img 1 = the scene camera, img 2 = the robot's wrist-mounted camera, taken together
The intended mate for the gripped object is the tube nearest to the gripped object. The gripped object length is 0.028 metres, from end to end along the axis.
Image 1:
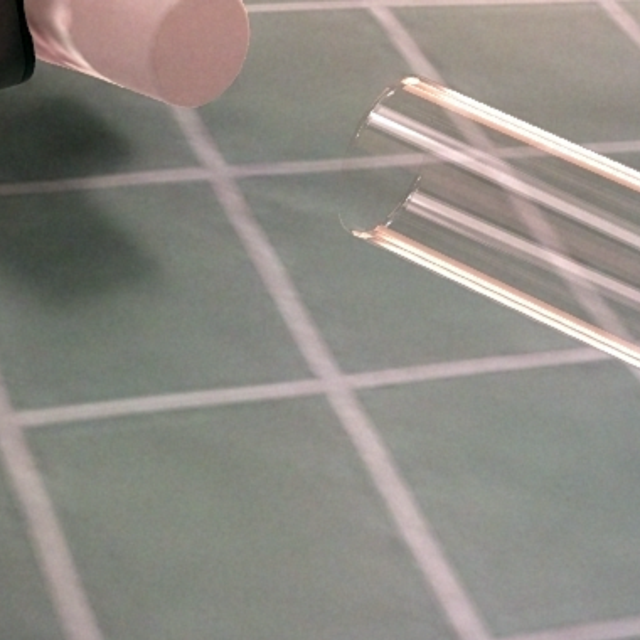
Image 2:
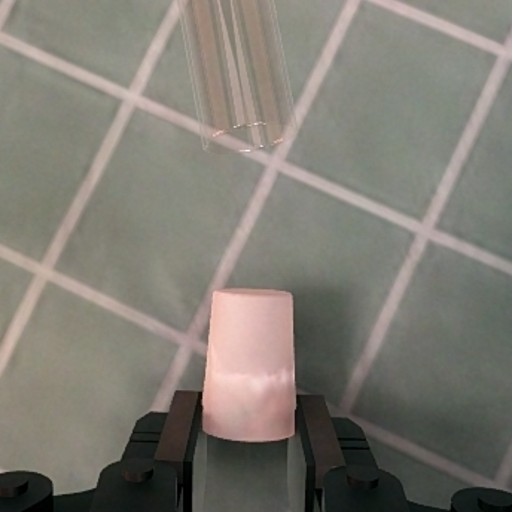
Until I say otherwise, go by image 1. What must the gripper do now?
Swing the gripped object's rear end 14° toward the viewer, pivoting on its leading end. Shift the gripped object 2.7 mm toward the bottom of the picture and 4.3 mm toward the viewer. Then slide it straight in.

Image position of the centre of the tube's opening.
(386, 155)

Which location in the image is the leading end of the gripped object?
(202, 46)

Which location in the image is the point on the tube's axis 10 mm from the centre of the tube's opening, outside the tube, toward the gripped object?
(316, 123)

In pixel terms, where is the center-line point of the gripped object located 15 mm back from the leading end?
(124, 12)

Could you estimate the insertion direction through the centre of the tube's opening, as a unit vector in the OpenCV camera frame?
[0.84, 0.40, -0.36]

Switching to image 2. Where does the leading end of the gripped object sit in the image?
(252, 291)

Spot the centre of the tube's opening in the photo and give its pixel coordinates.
(250, 140)

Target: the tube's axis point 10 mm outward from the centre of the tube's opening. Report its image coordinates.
(259, 187)

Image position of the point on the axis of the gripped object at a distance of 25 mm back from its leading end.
(248, 414)

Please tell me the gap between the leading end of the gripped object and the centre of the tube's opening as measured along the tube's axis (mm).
30.6 mm

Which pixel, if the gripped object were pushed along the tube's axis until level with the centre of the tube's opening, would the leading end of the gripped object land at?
(226, 144)

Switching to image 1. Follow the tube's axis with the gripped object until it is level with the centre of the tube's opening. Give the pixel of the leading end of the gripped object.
(411, 140)

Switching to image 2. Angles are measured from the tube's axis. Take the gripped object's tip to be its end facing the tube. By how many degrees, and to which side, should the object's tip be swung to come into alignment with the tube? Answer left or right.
12 degrees, left

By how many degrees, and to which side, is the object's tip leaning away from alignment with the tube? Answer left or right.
12 degrees, right
